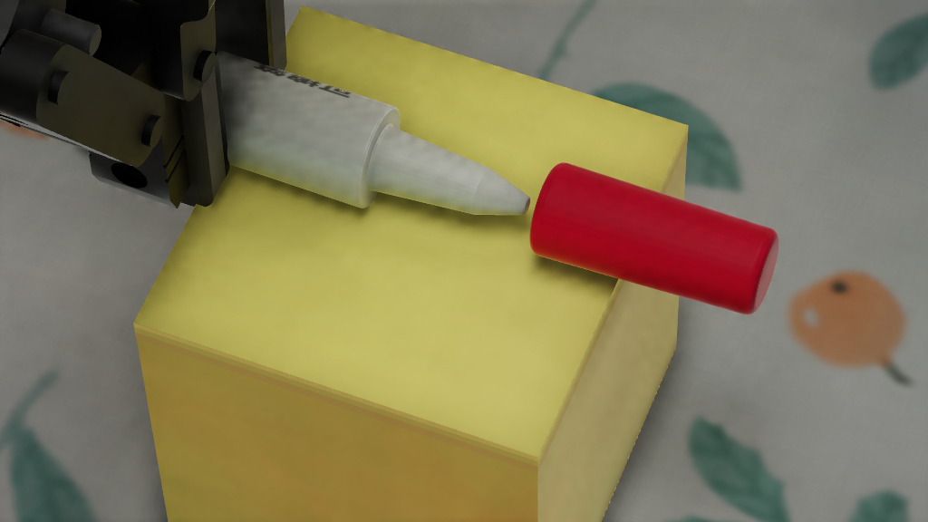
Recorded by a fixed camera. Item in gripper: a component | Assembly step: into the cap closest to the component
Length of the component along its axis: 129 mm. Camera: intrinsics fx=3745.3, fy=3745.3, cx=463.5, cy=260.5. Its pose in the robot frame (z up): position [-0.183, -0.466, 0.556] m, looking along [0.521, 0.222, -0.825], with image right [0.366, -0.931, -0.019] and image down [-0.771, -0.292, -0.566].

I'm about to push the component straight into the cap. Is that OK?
Yes. It's lined up and straight, so push it straight in.

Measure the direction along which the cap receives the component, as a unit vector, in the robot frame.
[0.00, -1.00, 0.01]

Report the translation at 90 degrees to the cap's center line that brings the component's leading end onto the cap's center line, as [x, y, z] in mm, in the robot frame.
[-0.2, 0.0, 1.6]

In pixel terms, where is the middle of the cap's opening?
(544, 206)

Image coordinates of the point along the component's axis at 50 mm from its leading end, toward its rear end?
(246, 113)

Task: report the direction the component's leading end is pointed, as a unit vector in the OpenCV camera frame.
[0.92, 0.31, -0.23]

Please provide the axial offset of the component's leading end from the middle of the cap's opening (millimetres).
3.0 mm

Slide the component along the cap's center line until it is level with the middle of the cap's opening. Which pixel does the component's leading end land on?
(545, 211)

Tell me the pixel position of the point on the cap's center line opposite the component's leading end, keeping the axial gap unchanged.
(527, 201)

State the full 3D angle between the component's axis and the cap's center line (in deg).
1°
